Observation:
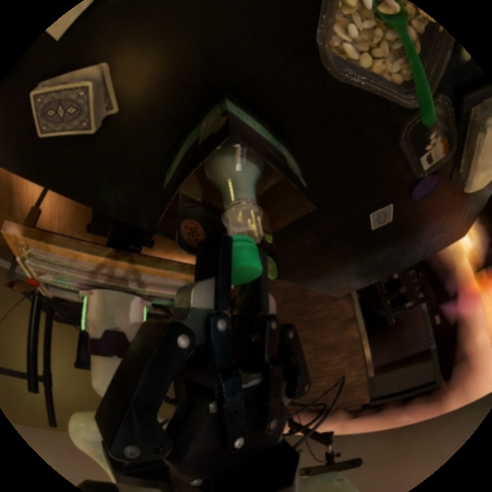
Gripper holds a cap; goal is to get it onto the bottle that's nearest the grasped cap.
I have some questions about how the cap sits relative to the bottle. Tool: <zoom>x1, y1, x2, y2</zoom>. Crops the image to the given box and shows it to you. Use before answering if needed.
<zoom>180, 210, 280, 310</zoom>
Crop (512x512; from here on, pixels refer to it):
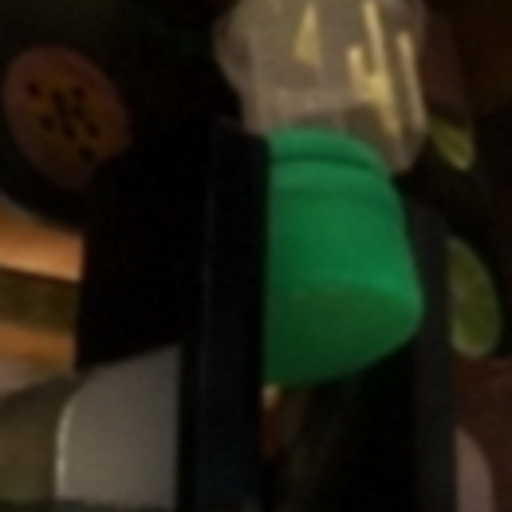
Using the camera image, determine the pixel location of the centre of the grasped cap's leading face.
[277, 196]
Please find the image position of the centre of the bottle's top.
[338, 148]
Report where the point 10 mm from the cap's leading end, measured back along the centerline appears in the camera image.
[293, 274]
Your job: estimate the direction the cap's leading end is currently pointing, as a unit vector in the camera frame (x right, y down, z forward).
[-0.19, -0.82, 0.53]
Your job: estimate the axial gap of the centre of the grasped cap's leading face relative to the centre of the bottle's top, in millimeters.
5
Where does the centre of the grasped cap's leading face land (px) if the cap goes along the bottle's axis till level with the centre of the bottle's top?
[273, 156]
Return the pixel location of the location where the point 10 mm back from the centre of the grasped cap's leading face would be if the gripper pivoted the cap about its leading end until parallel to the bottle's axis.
[287, 277]
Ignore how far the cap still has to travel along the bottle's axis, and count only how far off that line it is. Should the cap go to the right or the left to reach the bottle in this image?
The right
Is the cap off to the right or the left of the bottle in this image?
The left
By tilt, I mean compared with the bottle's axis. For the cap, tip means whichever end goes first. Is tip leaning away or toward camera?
away
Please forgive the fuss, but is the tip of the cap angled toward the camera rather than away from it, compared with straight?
No
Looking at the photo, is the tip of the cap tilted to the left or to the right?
To the left.
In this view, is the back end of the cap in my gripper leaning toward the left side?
No
